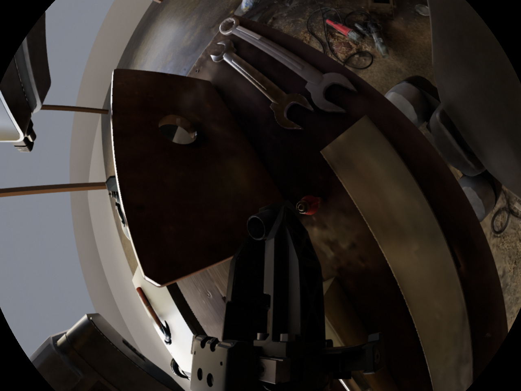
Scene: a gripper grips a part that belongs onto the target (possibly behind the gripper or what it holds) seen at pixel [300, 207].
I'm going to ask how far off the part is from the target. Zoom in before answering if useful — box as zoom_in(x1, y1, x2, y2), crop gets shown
zoom_in(250, 160, 350, 260)
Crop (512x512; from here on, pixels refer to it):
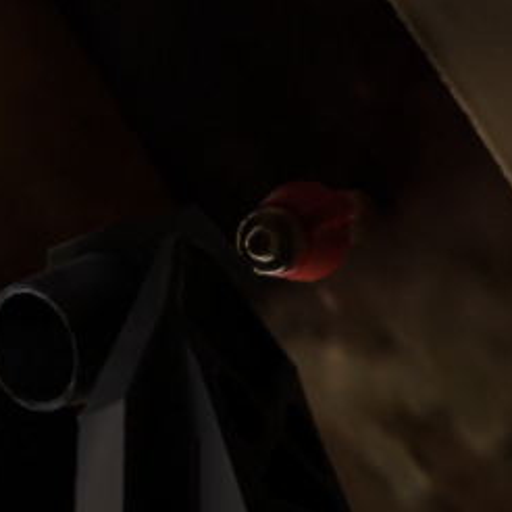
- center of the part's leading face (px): (182, 295)
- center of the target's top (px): (257, 245)
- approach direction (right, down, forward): [0.57, -0.06, 0.82]
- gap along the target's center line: 33.4 mm
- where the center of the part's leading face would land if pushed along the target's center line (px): (276, 261)
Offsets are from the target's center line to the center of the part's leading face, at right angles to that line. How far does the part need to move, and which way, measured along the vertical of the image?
3.5 mm toward the top
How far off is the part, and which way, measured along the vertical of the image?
3.5 mm toward the bottom
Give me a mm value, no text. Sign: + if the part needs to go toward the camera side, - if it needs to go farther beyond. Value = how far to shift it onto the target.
-2.3
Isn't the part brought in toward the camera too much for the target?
Yes
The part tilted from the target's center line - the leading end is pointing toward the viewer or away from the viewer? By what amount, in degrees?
toward, 7°
